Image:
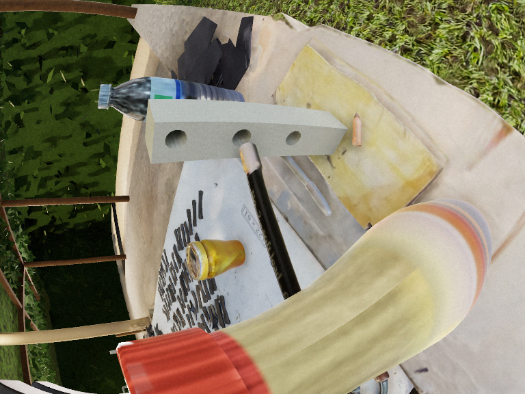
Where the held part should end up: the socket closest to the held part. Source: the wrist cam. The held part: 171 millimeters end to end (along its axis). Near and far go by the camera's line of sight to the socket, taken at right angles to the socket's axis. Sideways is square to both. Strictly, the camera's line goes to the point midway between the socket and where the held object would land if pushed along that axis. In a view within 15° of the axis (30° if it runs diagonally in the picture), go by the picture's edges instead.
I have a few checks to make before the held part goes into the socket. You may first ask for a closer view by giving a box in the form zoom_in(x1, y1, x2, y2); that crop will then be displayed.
zoom_in(200, 110, 310, 220)
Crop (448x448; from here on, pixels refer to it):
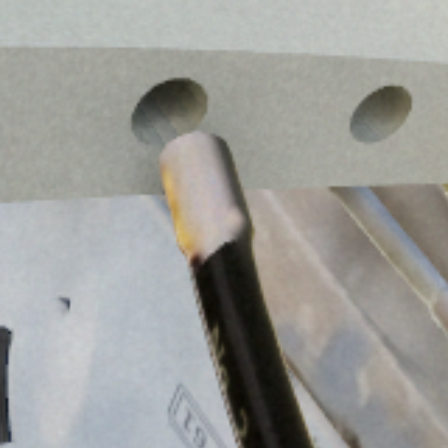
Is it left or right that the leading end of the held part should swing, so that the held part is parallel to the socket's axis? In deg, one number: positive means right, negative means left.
-12
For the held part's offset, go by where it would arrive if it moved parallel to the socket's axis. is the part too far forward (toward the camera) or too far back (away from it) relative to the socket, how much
too far back, 1.8 mm
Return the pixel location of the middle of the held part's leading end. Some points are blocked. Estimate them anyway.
[193, 155]
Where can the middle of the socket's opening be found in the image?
[169, 113]
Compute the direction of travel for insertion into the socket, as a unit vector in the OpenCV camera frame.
[-0.45, -0.71, 0.54]
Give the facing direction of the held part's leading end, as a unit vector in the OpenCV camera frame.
[-0.25, -0.80, 0.55]
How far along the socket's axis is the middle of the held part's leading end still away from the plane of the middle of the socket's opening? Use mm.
9.4 mm
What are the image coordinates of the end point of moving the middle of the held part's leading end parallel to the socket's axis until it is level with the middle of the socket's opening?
[170, 122]
